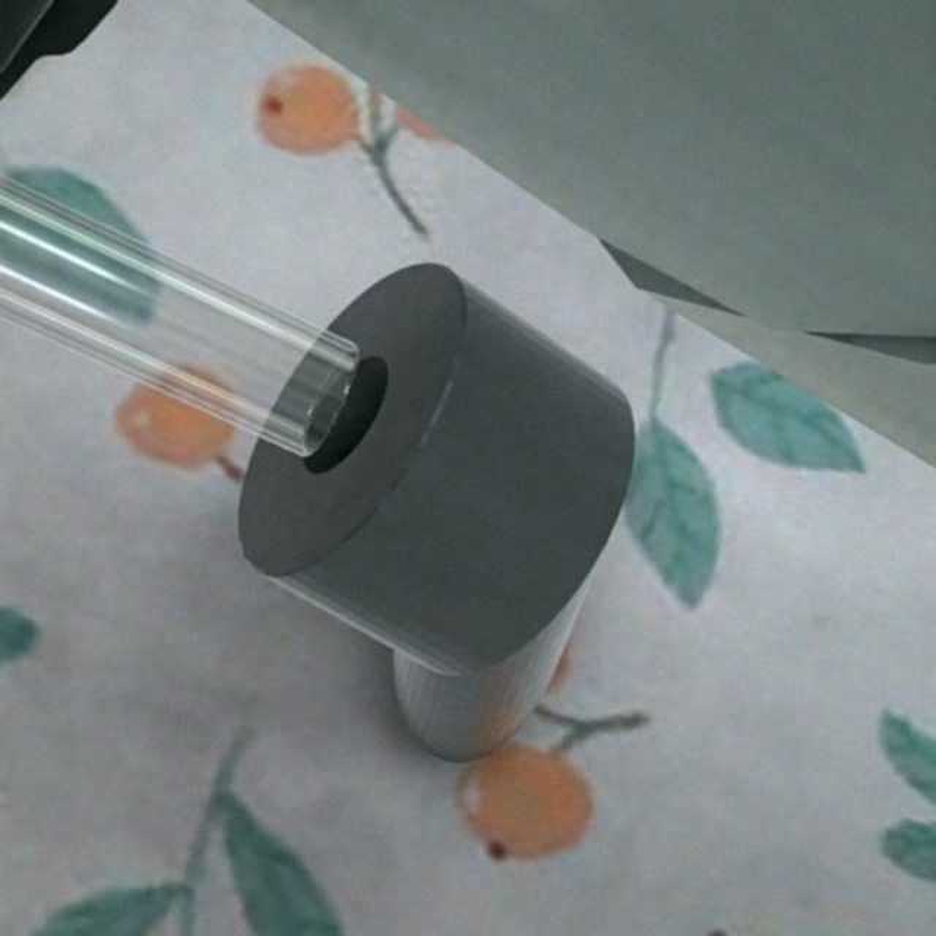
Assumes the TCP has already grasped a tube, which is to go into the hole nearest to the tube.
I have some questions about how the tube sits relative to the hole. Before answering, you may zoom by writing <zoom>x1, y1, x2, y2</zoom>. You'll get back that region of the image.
<zoom>0, 70, 490, 560</zoom>
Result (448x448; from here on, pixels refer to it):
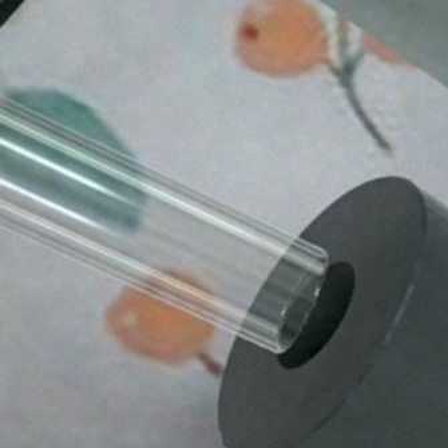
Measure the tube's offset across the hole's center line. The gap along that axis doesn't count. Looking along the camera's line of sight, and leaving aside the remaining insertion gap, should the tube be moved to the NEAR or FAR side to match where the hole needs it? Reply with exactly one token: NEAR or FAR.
FAR
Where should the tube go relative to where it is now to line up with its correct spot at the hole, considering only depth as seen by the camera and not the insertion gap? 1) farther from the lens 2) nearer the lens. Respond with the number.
1
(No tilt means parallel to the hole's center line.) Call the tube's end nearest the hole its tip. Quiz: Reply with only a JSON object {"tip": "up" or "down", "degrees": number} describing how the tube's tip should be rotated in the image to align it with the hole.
{"tip": "down", "degrees": 7}
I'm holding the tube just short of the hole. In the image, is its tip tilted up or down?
Up
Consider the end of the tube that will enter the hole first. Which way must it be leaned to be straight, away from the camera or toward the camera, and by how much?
Away from the camera, 11°
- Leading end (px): (302, 302)
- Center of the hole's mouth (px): (315, 315)
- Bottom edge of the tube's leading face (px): (278, 353)
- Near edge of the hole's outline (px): (337, 328)
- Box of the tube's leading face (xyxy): [276, 251, 328, 353]
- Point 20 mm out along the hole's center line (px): (224, 258)
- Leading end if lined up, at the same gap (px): (296, 303)
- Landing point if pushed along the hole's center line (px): (321, 314)
